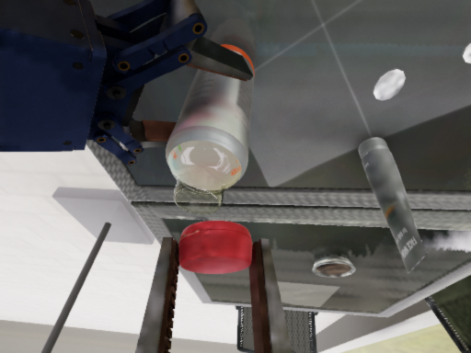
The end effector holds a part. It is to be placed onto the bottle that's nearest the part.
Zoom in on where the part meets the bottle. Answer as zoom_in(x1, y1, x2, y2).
zoom_in(160, 130, 330, 300)
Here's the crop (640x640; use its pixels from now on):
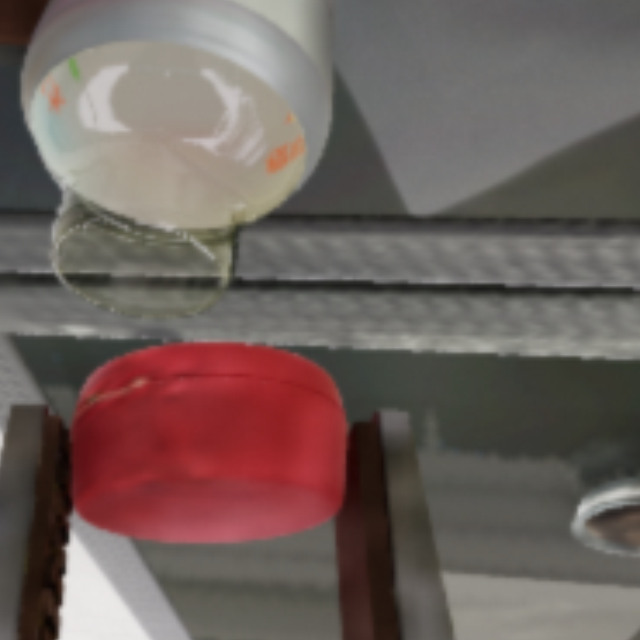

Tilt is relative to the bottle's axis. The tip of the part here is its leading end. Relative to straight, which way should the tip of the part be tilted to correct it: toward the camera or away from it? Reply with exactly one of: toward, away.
away

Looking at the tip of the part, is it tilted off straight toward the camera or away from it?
Toward

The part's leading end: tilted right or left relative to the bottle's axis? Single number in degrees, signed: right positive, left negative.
-8

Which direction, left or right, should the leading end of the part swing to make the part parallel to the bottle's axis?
Right

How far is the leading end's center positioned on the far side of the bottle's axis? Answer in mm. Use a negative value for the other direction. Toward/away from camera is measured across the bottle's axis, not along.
-5.3

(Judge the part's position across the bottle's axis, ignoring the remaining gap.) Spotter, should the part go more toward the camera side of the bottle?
No

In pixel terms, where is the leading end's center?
(211, 389)

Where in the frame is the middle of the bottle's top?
(139, 272)

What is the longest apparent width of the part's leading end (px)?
253 px

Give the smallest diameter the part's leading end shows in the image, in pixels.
95 px

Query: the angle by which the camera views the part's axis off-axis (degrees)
69°

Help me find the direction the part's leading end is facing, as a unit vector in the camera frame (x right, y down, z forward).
[-0.03, -0.82, 0.57]

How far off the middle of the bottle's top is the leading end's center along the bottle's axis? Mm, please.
21.3 mm

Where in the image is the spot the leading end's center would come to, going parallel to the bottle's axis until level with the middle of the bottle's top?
(229, 270)

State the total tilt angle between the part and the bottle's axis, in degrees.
9°
